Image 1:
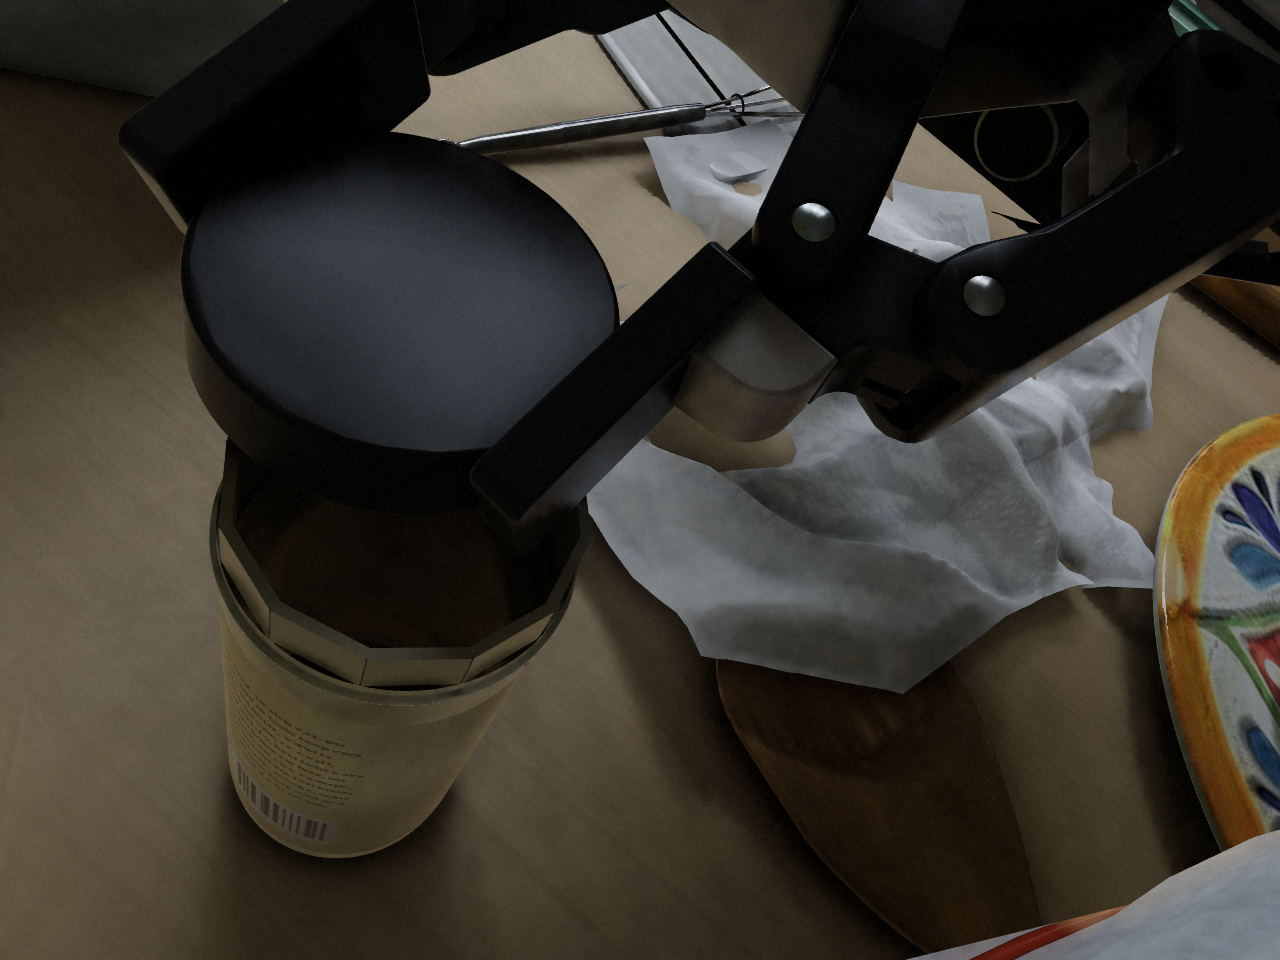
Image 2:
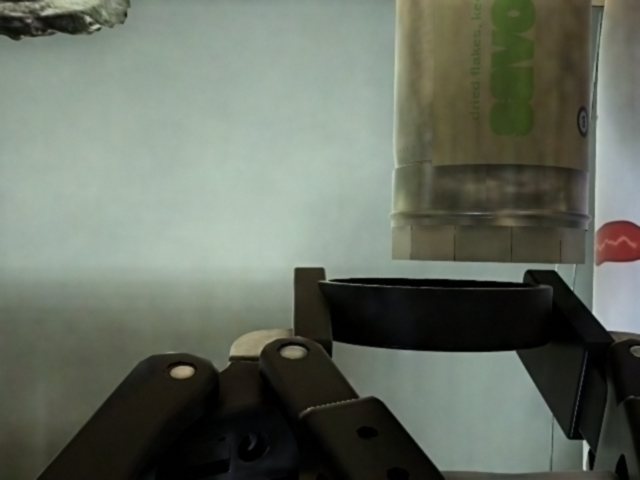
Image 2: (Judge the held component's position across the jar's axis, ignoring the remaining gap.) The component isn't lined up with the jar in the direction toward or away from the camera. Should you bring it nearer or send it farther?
Farther
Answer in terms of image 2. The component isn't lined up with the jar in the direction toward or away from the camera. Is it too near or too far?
Too near
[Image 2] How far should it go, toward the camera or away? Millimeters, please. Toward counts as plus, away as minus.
-14.7 mm
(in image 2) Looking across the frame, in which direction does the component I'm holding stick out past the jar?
To the left.
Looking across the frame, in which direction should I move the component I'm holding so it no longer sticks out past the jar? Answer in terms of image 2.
To the right.
